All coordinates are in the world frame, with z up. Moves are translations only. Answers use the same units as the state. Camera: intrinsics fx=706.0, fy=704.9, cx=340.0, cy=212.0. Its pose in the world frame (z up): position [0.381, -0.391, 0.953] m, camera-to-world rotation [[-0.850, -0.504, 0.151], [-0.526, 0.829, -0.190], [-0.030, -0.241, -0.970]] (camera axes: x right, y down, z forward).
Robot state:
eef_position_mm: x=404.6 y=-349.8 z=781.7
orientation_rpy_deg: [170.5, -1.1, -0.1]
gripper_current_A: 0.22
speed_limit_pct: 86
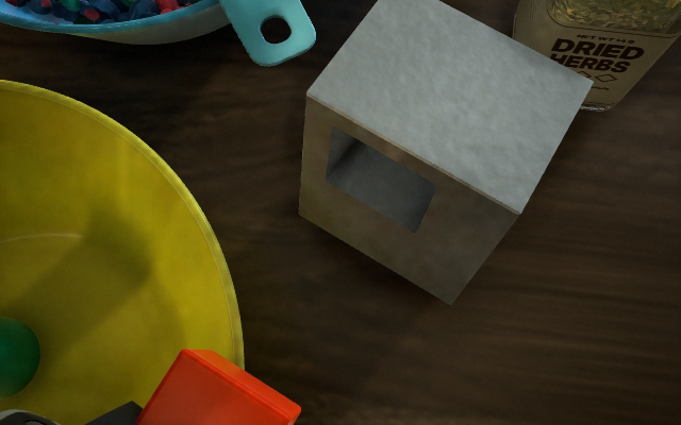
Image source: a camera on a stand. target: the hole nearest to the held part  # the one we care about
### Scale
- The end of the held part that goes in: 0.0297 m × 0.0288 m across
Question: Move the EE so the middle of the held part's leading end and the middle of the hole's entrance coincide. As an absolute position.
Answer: x=404.6 y=-409.9 z=772.9
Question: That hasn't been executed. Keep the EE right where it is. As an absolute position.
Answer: x=404.6 y=-349.8 z=781.7
